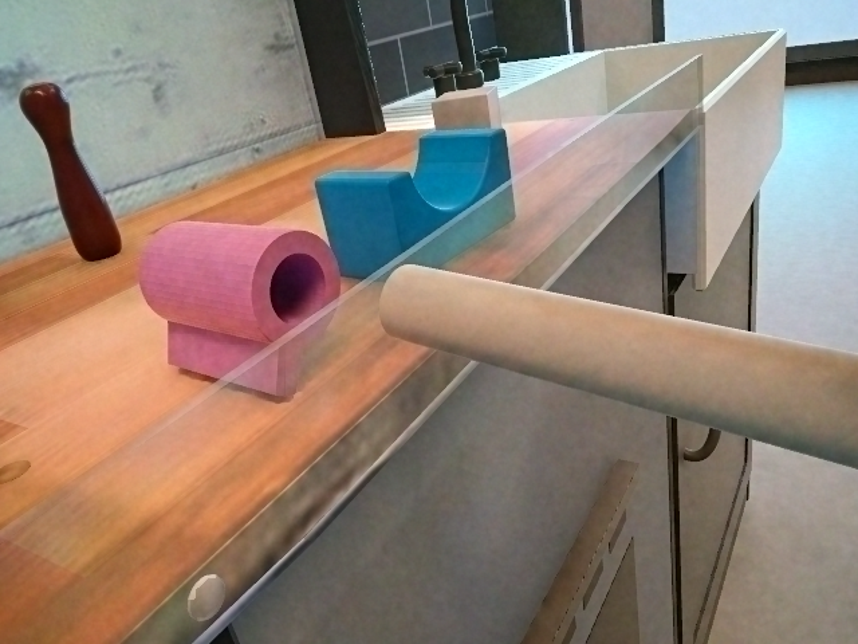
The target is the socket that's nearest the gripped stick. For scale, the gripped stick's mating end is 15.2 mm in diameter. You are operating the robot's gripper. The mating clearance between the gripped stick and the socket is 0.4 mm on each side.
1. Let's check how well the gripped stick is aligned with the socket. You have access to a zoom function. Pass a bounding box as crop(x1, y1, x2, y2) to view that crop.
crop(150, 80, 620, 550)
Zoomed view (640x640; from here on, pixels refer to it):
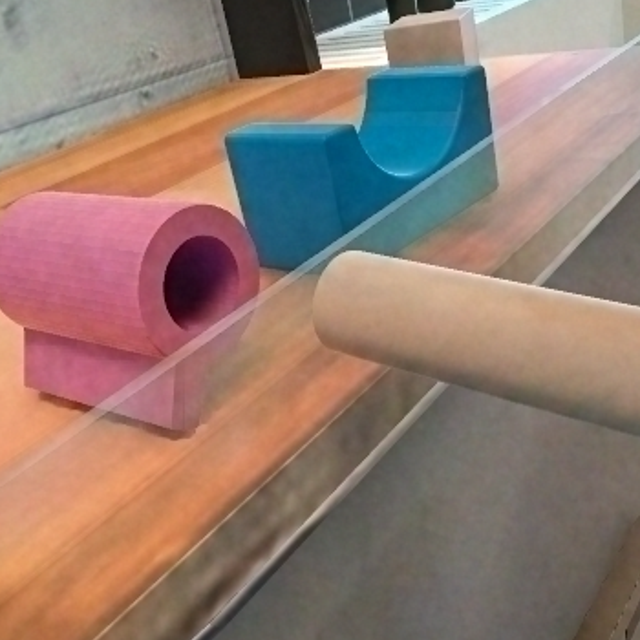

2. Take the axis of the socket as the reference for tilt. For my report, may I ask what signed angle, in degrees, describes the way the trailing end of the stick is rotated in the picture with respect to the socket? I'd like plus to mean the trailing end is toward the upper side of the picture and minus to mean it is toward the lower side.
-4°

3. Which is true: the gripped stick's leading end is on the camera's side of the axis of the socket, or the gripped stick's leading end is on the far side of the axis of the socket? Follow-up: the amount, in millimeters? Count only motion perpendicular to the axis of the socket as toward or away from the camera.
2 mm to the far side

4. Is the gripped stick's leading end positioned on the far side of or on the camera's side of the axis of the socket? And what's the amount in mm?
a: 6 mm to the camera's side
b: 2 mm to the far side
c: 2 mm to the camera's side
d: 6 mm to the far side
b

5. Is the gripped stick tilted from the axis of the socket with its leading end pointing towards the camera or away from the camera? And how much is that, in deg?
1° towards
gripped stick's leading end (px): (344, 300)
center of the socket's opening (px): (202, 284)
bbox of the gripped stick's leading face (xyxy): [310, 249, 376, 351]
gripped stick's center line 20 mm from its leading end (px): (460, 328)
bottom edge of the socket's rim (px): (195, 334)
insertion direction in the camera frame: [-0.79, -0.13, 0.60]
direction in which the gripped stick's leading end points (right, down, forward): [-0.79, -0.20, 0.58]
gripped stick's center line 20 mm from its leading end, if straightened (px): (460, 317)
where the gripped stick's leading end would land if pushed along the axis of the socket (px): (214, 282)
